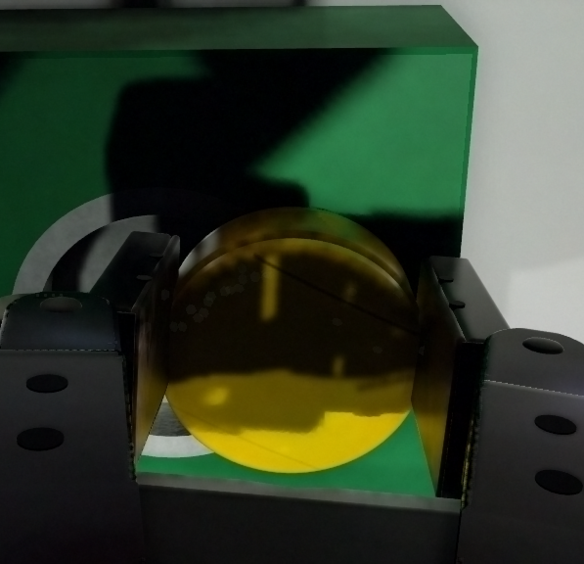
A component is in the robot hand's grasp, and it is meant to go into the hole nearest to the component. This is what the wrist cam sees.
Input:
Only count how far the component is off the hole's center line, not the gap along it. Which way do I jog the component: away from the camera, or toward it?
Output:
away
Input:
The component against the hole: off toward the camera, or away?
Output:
toward the camera
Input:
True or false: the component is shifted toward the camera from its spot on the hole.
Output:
True
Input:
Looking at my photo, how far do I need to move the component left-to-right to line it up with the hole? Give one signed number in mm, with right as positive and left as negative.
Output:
-20.1 mm
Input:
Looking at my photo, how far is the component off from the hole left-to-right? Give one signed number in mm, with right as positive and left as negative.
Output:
+20.1 mm
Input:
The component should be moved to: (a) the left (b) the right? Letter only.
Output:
a
